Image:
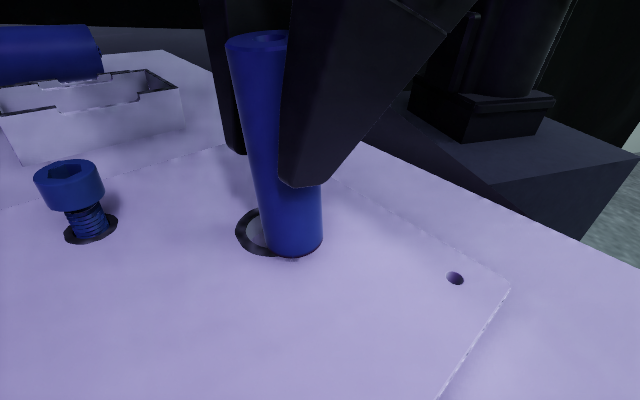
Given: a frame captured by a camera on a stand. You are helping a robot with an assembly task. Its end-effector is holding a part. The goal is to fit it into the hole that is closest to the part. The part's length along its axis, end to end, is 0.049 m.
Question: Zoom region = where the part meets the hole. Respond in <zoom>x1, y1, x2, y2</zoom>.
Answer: <zoom>110, 0, 480, 370</zoom>
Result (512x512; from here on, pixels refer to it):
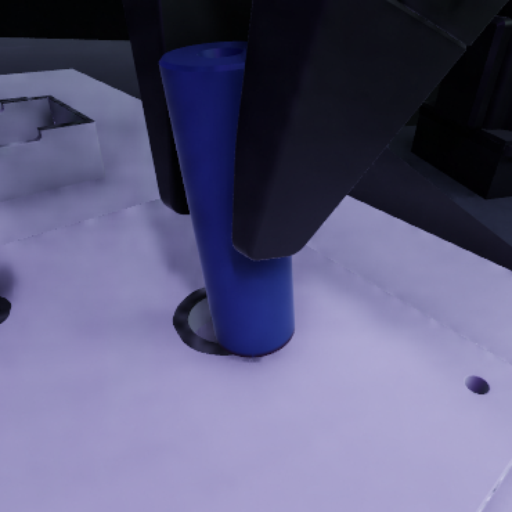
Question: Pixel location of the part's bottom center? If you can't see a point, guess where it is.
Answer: (255, 329)
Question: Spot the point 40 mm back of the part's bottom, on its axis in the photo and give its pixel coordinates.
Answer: (229, 123)
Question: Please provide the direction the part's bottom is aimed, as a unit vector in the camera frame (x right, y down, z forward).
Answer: [0.04, 0.79, 0.61]
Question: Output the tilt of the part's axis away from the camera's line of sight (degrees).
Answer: 46 deg
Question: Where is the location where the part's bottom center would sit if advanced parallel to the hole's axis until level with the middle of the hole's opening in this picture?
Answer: (255, 335)
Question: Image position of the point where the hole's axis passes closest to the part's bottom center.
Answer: (228, 309)
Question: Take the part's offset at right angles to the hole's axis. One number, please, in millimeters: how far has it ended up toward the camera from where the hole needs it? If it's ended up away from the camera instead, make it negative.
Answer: +6.2 mm
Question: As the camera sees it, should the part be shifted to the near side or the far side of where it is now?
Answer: the far side
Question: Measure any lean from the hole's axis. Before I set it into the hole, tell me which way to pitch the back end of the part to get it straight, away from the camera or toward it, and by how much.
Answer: Away from the camera by 2°
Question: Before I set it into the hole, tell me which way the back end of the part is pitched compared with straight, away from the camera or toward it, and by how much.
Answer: Toward the camera by 2°
